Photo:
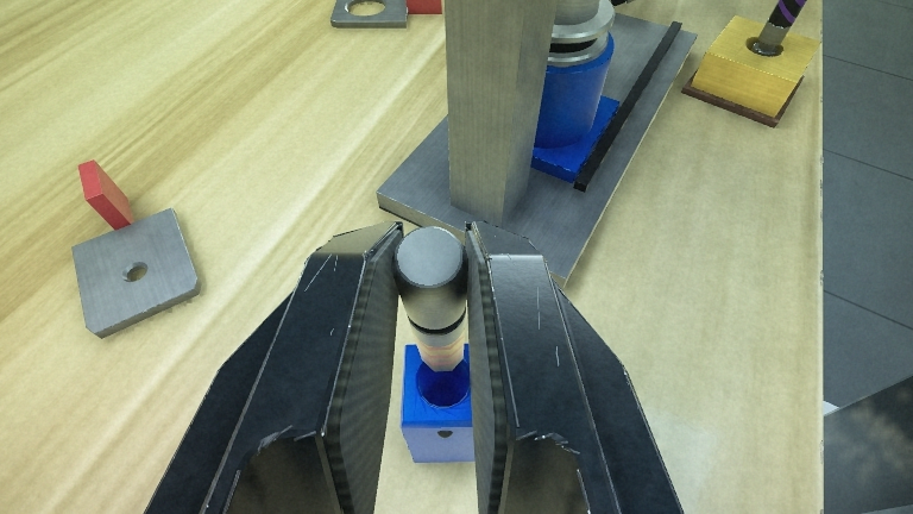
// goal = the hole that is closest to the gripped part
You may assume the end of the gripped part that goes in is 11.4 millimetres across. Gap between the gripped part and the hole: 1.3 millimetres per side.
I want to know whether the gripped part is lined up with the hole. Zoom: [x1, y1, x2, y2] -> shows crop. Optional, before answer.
[320, 170, 580, 430]
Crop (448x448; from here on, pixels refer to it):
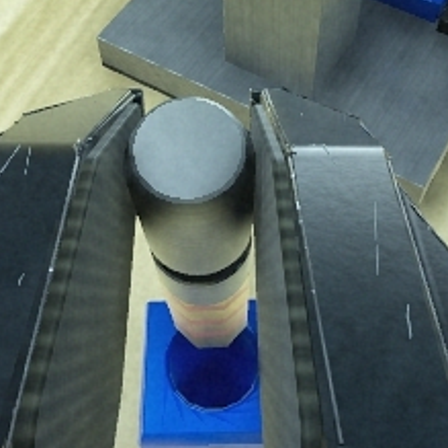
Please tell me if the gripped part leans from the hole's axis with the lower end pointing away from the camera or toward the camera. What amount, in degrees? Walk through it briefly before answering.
Lower end at (211, 312)
50 mm back along its center line: (196, 209)
If it were straight, that would be at (195, 127)
The difference has a component of 76.2 px toward the camera
At about 7.71 px/mm, that's 76.2 / 7.71 = 9.9 mm
Its rear end leans asin(9.9 / 50) = 11° that way, so its lower end points away from the camera
=> away, 11°
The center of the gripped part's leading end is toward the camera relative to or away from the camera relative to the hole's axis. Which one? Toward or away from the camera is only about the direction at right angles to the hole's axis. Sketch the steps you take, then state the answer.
Lower end at (211, 312), hole at (213, 362)
Gap along the axis ≈ 4.1 mm
Pushed straight in, it lands at (212, 322)
Its miss has a component of 40.7 px away from the camera
Scale that way ≈ 5.85 px/mm
Offset = 40.7 / 5.85 = 7.0 mm
=> away
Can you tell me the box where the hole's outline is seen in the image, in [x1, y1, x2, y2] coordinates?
[167, 319, 259, 409]
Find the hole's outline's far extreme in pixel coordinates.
(210, 319)
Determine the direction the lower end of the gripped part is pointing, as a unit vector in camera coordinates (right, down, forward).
[0.00, 0.40, 0.92]
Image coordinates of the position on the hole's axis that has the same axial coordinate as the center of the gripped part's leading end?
(213, 353)
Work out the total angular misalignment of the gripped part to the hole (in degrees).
11°
